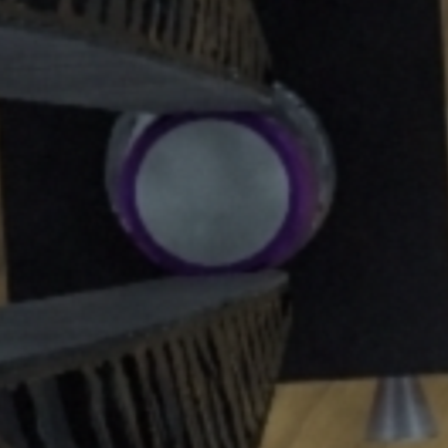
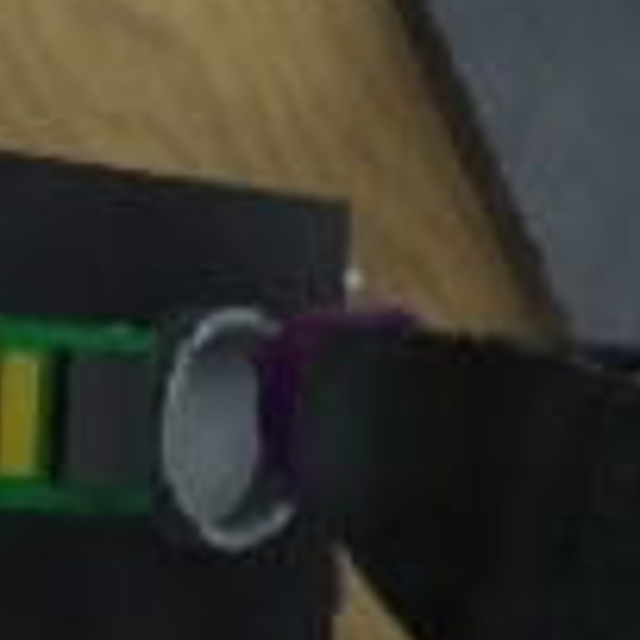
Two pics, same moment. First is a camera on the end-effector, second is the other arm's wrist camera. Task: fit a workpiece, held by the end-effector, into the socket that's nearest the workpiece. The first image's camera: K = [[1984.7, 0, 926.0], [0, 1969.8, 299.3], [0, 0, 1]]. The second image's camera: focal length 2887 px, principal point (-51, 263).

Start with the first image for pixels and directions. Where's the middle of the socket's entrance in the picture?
(217, 172)
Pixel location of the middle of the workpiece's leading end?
(230, 192)
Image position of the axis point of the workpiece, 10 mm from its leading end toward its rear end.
(212, 192)
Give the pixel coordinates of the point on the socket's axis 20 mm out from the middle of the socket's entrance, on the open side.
(176, 174)
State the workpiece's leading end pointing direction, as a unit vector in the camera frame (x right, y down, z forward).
[-0.16, -0.05, 0.99]
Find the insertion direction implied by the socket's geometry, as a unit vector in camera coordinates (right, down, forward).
[-0.16, -0.07, 0.98]
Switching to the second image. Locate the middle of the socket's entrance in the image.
(240, 428)
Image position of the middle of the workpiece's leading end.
(313, 404)
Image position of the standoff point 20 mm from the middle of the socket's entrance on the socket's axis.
(414, 435)
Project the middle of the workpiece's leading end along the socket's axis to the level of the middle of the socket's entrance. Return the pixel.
(256, 402)
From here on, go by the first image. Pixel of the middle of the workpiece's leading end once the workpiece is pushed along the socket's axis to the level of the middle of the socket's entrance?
(242, 191)
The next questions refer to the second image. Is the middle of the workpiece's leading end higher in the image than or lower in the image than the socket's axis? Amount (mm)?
2.5 mm higher
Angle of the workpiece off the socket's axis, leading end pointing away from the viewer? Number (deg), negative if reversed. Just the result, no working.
1.3
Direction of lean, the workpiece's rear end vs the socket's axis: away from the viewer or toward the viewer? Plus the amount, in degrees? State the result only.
1.3° toward
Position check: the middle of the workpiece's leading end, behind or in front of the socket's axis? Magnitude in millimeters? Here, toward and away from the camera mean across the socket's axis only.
2.2 mm behind
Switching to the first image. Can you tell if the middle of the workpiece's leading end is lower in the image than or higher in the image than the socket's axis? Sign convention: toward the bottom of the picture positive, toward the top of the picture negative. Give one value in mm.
2.1
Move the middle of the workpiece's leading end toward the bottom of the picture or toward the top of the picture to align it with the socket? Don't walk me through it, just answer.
up
